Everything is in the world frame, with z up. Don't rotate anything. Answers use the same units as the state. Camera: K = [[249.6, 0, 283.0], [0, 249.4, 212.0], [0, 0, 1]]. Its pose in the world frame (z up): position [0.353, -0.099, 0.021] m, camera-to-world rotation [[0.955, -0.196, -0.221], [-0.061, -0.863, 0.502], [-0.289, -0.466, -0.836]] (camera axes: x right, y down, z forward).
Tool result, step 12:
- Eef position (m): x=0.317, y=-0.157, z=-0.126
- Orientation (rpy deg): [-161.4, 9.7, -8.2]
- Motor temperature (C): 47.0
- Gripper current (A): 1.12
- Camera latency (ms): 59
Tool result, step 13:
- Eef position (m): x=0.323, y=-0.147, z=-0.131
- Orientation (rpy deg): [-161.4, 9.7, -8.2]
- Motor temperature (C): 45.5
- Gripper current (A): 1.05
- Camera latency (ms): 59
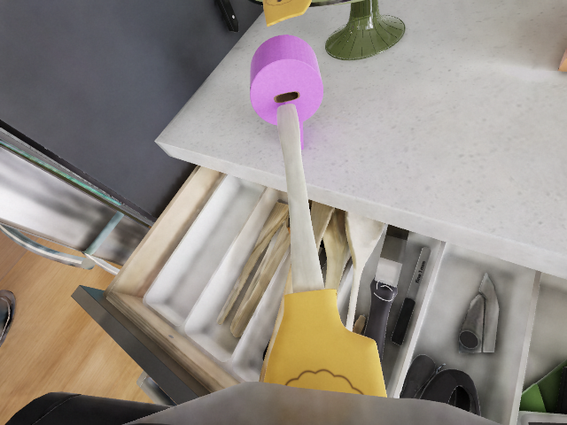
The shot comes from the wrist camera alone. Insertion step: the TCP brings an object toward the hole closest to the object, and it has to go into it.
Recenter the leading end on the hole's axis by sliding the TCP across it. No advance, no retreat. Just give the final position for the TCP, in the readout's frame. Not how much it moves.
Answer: x=0.325, y=-0.147, z=-0.129

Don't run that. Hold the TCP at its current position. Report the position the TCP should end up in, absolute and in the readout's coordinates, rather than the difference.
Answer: x=0.323, y=-0.147, z=-0.131

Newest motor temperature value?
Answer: 45.5 C
